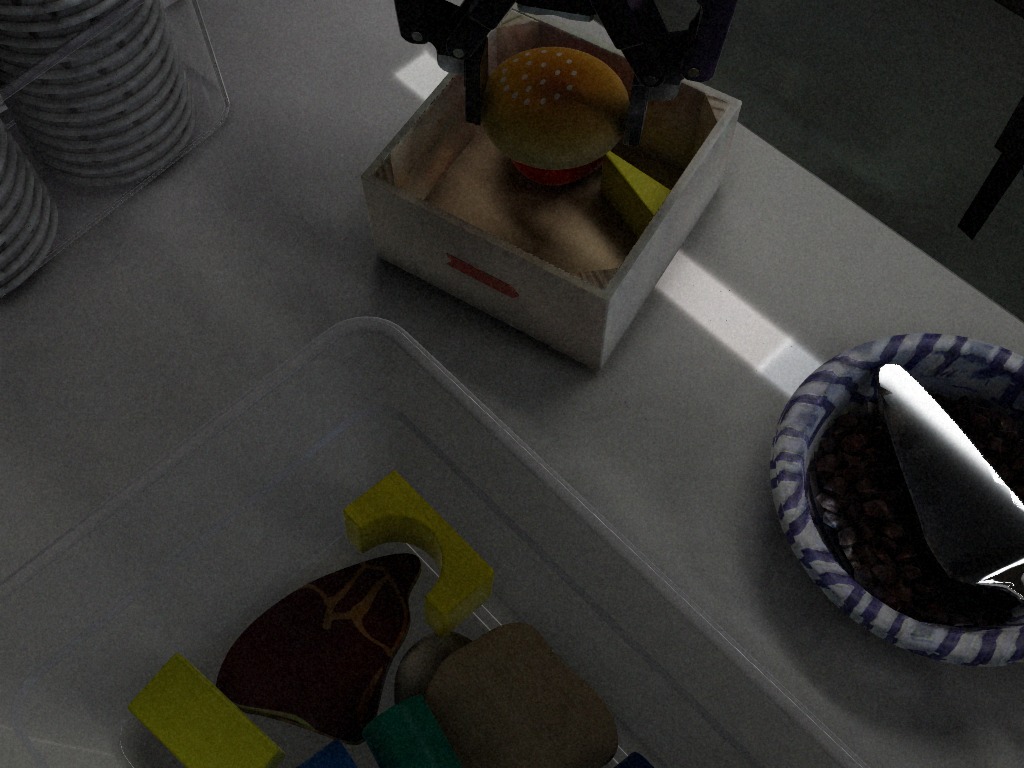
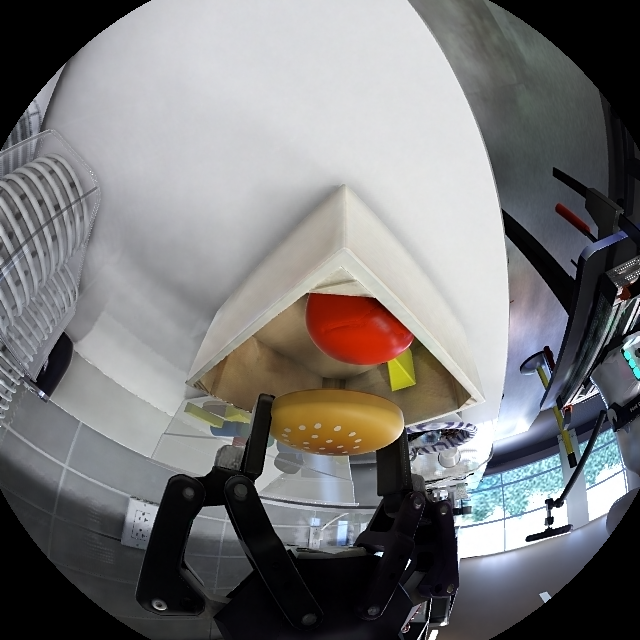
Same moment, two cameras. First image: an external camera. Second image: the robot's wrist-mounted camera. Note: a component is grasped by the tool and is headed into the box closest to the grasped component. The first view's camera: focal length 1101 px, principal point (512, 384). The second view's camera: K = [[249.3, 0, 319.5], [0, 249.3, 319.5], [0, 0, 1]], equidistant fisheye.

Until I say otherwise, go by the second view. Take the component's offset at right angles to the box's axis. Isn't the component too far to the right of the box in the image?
Yes
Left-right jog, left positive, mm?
1.0 mm
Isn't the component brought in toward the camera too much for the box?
Yes
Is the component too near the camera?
Yes
